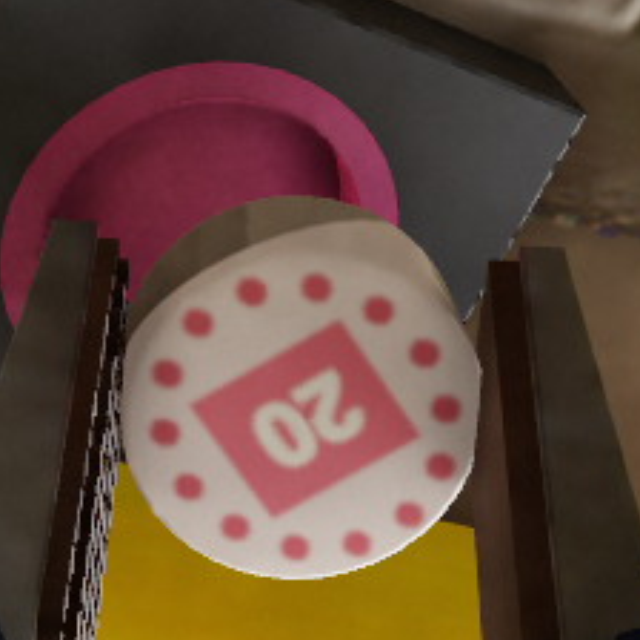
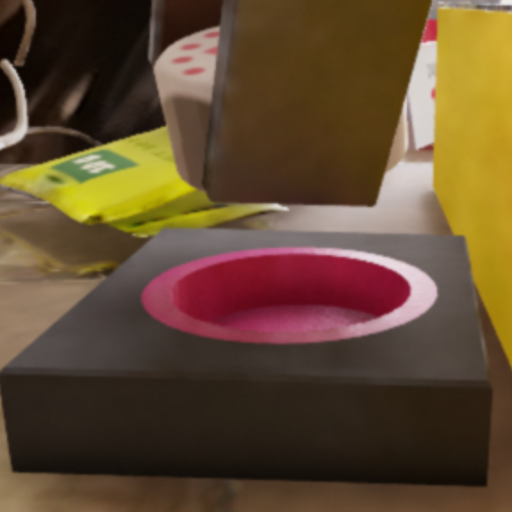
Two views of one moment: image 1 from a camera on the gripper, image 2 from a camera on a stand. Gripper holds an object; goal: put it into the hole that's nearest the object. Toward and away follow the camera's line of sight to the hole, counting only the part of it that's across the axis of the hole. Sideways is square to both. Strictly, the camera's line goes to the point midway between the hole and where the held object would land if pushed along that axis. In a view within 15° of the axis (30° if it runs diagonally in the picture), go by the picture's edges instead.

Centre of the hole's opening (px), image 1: (203, 251)
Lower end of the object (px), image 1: (291, 358)
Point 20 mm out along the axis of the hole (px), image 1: (246, 345)
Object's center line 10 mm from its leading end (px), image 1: (300, 397)
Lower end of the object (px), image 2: (293, 149)
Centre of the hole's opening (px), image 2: (292, 287)
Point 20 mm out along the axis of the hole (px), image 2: (289, 157)
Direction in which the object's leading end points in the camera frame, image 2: [0.05, 0.84, 0.54]
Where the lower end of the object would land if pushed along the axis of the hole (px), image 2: (295, 277)
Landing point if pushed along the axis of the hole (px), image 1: (245, 263)
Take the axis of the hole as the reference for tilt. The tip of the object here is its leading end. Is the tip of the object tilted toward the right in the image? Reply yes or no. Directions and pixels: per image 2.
yes
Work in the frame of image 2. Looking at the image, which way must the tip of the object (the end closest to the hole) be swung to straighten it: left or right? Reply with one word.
left
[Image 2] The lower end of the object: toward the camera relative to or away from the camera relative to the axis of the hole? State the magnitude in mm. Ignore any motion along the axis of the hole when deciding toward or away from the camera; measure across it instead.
5 mm away
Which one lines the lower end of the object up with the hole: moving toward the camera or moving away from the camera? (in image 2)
Toward
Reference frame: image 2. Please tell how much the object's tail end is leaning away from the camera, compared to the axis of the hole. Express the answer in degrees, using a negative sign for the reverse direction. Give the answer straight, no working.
-13
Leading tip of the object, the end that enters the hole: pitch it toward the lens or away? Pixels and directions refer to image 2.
Toward the lens
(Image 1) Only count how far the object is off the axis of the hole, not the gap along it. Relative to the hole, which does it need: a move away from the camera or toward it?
toward
